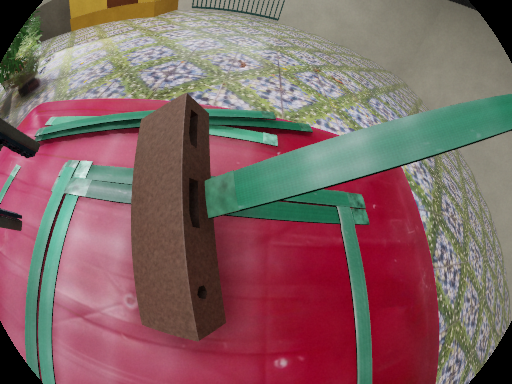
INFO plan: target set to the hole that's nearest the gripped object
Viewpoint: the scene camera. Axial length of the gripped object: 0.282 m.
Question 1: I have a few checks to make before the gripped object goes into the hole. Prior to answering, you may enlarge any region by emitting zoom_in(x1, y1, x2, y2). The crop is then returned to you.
zoom_in(160, 80, 370, 290)
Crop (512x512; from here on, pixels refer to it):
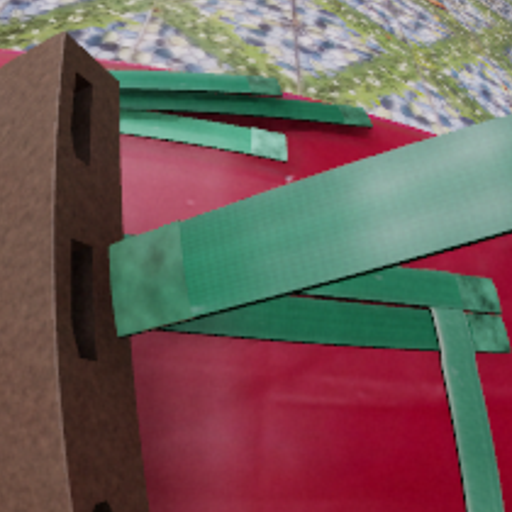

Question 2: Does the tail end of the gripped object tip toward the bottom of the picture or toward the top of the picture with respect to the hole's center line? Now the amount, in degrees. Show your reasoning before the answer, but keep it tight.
Leading end at (113, 290)
50 mm back along its center line: (427, 194)
If it were straight, that would be at (431, 217)
The difference has a component of 22.9 px toward the top of the picture
At about 7.59 px/mm, that's 22.9 / 7.59 = 3.0 mm
Its tail end leans asin(3.0 / 50) = 3° that way, so its leading end points toward the bottom of the picture
So: up, 3°

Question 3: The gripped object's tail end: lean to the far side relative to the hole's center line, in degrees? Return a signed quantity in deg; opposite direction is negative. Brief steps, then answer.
If it were straight, the gripped object would be seen about 57° from end-on
It's seen about 54° from end-on
Its tail end leans 57 - 54 = 3° to the near side, so its leading end points to the far side
So: -3

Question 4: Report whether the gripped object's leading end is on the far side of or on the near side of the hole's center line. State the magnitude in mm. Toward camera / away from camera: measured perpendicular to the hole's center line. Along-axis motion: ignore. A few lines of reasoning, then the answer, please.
Leading end at (113, 290), hole at (82, 298)
Gap along the axis ≈ 6.6 mm
Pushed straight in, it lands at (82, 297)
Its miss has a component of 0.4 px to the far side
Scale that way ≈ 3.47 px/mm
Offset = 0.4 / 3.47 = 0.1 mm
So: far side, 0.1 mm

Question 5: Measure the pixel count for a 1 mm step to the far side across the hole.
3.5

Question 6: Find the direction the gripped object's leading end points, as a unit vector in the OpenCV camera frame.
[-0.89, 0.26, 0.38]

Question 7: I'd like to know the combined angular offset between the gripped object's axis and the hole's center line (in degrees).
5°
